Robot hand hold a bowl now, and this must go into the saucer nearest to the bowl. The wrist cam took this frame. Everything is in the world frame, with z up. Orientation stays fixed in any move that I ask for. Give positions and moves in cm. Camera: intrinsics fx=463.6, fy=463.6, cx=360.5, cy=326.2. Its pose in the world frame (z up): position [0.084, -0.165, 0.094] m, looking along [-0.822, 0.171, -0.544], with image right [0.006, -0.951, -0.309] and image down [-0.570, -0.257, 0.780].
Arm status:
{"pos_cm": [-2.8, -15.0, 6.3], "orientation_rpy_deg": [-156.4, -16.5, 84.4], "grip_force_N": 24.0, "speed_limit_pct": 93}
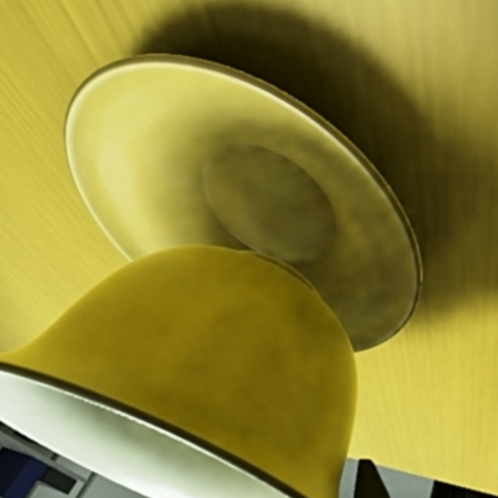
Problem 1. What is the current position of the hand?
[-2.8, -15.0, 6.3]

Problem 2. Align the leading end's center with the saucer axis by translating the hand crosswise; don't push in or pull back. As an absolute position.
[-1.4, -14.4, 6.3]
